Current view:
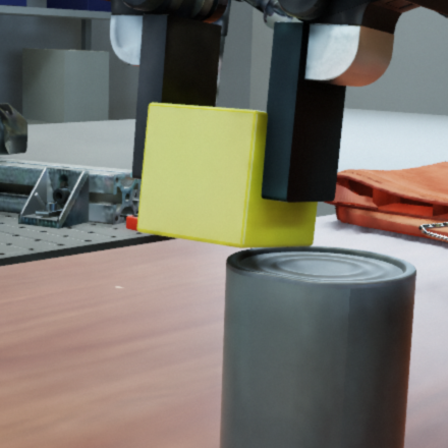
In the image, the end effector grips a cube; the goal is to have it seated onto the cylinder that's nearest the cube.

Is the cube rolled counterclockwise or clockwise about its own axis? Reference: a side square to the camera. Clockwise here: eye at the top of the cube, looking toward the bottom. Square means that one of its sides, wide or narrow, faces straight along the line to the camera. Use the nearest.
clockwise
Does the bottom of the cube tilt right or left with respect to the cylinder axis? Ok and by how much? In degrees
left, 3°
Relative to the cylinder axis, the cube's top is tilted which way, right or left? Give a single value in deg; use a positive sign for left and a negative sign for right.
-3
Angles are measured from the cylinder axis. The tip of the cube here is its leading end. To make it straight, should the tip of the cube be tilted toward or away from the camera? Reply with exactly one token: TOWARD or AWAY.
AWAY
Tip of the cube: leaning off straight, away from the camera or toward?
Toward
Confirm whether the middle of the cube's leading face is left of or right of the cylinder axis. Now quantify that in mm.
left, 22 mm
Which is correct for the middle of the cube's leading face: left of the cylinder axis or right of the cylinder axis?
left
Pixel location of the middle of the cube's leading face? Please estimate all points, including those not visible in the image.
(226, 239)
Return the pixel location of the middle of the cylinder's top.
(320, 266)
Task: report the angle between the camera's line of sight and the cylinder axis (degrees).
79°
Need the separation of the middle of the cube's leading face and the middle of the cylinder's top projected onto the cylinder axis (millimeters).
5 mm
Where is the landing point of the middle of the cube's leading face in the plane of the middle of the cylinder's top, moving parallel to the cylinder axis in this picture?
(225, 261)
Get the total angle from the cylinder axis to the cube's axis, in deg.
7°
